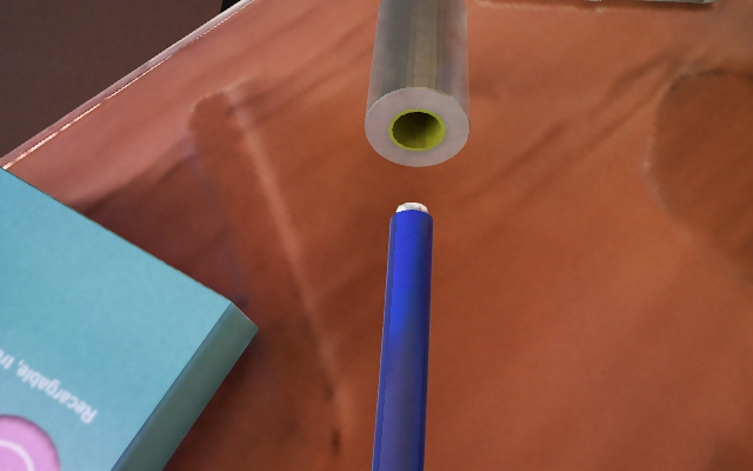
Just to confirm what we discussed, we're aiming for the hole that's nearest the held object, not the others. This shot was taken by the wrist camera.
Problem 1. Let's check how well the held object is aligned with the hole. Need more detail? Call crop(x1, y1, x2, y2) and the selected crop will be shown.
crop(280, 0, 690, 410)
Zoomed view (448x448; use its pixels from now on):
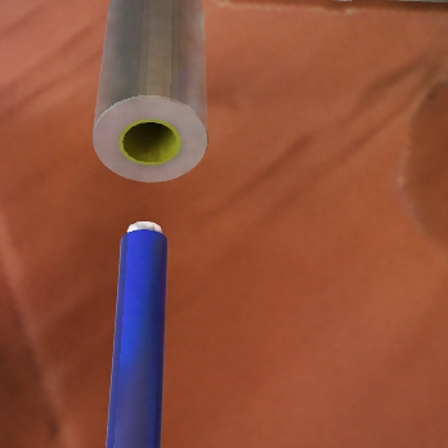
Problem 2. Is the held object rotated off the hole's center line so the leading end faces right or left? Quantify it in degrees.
1° right
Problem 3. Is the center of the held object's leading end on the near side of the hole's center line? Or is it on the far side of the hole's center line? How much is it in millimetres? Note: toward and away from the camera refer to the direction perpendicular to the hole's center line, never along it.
7.7 mm to the near side
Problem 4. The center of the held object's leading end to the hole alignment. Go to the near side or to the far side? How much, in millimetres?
7.7 mm to the far side
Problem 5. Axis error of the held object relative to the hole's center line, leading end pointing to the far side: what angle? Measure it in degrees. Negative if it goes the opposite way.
-10
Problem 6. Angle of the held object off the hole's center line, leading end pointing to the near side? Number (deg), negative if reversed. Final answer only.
10
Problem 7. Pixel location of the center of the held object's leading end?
(145, 229)
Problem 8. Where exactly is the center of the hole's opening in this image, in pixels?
(149, 143)
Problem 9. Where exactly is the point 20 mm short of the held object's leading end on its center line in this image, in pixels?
(139, 322)
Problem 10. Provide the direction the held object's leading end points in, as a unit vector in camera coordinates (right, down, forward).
[0.08, -0.89, 0.45]
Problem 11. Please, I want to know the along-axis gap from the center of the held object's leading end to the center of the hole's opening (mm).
33.2
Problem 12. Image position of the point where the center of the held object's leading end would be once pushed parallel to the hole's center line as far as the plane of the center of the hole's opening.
(150, 118)
